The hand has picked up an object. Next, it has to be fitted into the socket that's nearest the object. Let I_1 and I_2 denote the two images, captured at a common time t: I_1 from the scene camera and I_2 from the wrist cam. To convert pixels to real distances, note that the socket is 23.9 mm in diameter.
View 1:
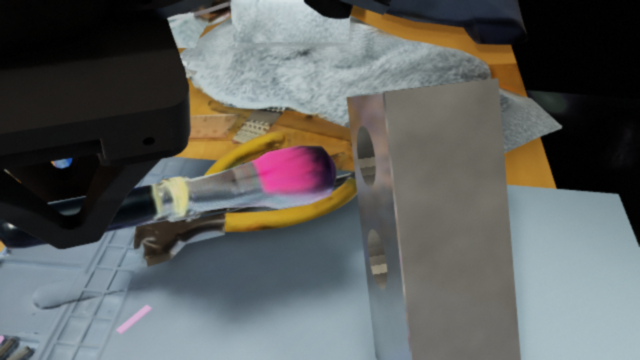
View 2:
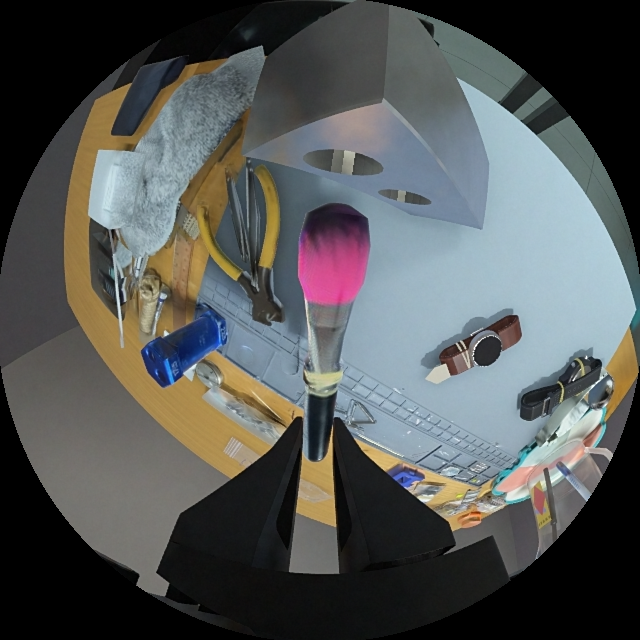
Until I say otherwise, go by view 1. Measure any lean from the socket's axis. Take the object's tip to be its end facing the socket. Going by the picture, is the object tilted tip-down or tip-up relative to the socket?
tip-up
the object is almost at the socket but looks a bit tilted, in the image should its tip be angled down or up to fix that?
its tip should be angled down.
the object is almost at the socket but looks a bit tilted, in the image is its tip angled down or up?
its tip is angled up.
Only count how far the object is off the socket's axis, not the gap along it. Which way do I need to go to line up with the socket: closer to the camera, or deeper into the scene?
Closer to the camera.
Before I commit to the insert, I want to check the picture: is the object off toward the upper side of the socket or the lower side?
It's off toward the lower side in the picture.
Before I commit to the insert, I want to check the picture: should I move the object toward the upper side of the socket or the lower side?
Move it toward the upper side in the picture.
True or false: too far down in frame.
True
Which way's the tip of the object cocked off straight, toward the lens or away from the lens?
Away
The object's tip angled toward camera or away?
away
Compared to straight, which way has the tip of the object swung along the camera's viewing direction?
Away from the camera
